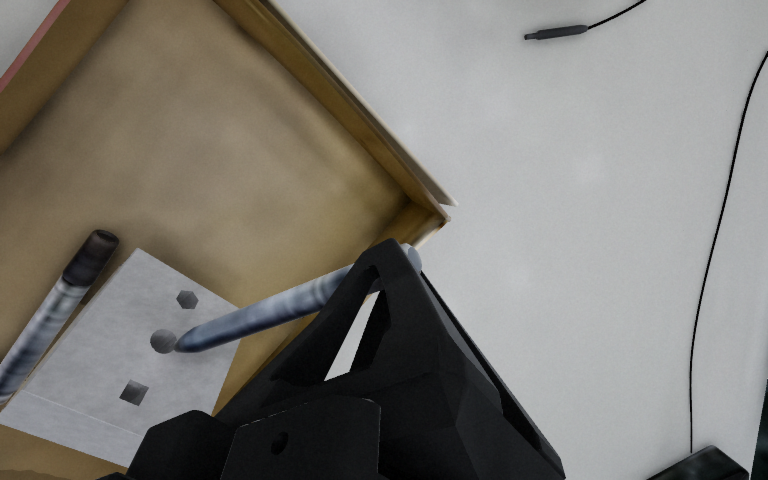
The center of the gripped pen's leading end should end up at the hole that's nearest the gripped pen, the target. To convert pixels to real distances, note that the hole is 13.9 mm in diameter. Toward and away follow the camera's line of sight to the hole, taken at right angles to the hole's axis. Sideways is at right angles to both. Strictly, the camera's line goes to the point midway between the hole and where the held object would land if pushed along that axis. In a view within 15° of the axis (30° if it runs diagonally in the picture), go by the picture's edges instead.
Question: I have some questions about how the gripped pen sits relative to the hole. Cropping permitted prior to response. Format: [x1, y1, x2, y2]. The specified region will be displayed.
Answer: [130, 280, 240, 390]
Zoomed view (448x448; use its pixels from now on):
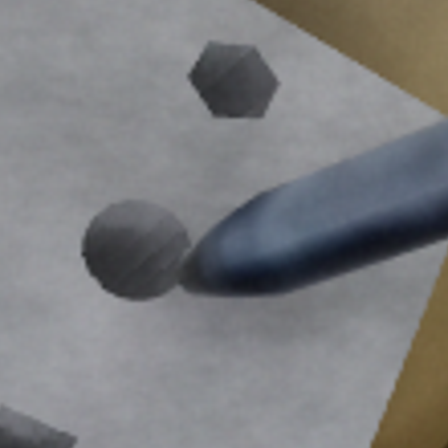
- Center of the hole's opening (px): (138, 249)
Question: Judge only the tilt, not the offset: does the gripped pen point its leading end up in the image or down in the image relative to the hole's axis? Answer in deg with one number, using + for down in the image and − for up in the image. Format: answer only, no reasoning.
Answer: -10
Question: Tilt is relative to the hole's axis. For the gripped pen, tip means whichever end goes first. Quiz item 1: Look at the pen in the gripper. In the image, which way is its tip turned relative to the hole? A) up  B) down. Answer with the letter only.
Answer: A
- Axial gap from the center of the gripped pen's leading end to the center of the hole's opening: 9.0 mm
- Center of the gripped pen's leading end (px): (200, 271)
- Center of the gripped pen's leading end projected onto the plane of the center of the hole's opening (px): (167, 296)
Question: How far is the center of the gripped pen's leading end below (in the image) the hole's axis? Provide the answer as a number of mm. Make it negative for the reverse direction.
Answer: +7.3
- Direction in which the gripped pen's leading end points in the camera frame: [-0.81, 0.34, 0.48]
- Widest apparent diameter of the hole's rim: 110 px
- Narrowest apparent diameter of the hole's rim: 99 px
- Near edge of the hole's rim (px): (95, 282)
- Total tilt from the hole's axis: 11 deg
